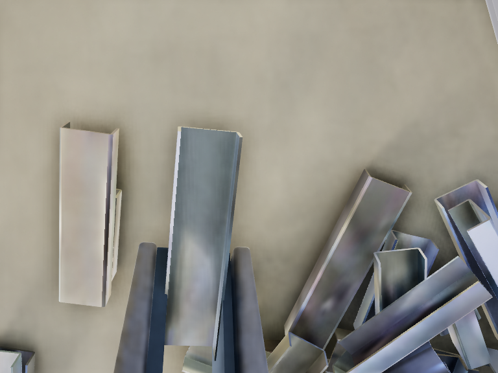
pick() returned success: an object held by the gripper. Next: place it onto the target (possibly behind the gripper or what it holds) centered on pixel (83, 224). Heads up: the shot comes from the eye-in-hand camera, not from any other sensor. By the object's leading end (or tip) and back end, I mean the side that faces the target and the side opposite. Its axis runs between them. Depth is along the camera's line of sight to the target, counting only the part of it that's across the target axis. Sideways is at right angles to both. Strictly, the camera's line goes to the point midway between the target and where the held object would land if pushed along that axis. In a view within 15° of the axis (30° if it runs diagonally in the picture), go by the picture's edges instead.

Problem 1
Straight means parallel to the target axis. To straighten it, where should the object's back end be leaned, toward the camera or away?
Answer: It should be leaned away from the camera.
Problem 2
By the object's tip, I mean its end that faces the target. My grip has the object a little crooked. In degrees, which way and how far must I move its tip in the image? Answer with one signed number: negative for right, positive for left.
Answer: -5°
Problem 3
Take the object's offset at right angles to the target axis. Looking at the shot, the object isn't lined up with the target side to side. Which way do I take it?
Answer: Left
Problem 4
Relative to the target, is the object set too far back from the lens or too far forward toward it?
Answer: Too far forward toward the lens, 17 mm.
